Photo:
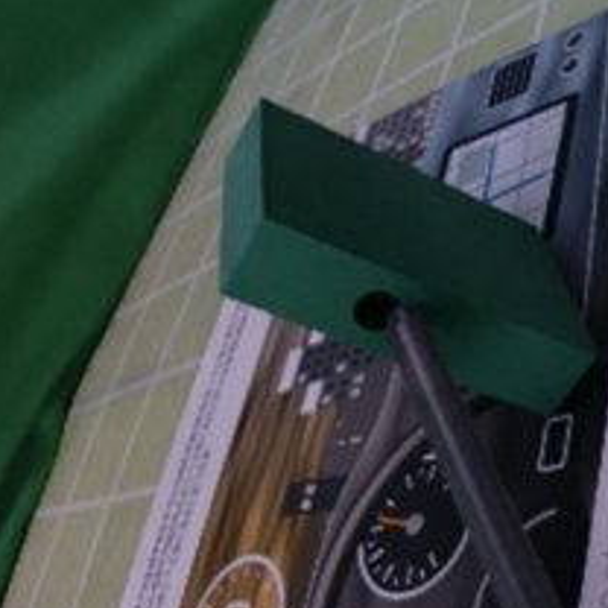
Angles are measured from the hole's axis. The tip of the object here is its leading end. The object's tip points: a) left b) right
a
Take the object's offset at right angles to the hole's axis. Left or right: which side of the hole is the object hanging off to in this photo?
right
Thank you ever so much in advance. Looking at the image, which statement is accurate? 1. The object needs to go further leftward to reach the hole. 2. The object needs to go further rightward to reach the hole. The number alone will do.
1
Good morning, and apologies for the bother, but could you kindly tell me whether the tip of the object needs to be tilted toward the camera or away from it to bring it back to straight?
Away
